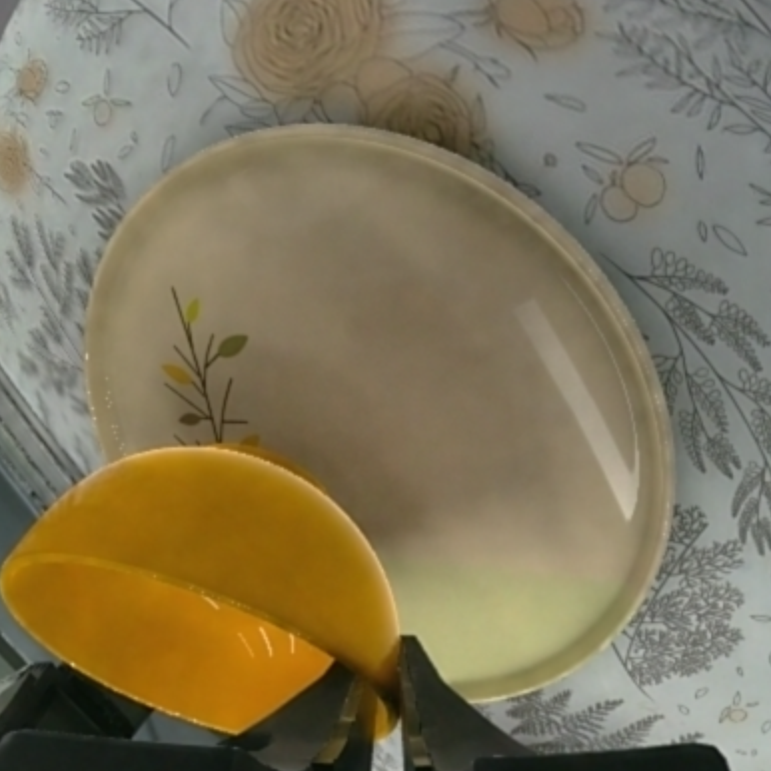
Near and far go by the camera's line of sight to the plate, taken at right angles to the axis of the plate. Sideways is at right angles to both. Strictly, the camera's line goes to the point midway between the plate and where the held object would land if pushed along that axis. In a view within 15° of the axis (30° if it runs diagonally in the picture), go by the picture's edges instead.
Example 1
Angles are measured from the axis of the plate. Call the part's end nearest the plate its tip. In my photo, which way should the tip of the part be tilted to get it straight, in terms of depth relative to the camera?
Away from the camera
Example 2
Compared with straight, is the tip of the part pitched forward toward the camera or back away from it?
The tip is pitched forward toward the camera.
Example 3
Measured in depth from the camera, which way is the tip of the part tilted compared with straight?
Toward the camera
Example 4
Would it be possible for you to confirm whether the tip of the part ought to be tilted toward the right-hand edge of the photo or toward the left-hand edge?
It ought to be tilted toward the right-hand edge.
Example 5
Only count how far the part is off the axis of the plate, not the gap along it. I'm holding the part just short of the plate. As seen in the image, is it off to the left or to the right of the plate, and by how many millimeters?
To the left, 8.4 mm
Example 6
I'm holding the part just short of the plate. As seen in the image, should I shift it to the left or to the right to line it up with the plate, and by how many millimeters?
To the right, 8.4 mm
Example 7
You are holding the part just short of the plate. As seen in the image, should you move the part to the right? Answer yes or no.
Yes
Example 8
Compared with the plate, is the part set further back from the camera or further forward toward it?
Further back
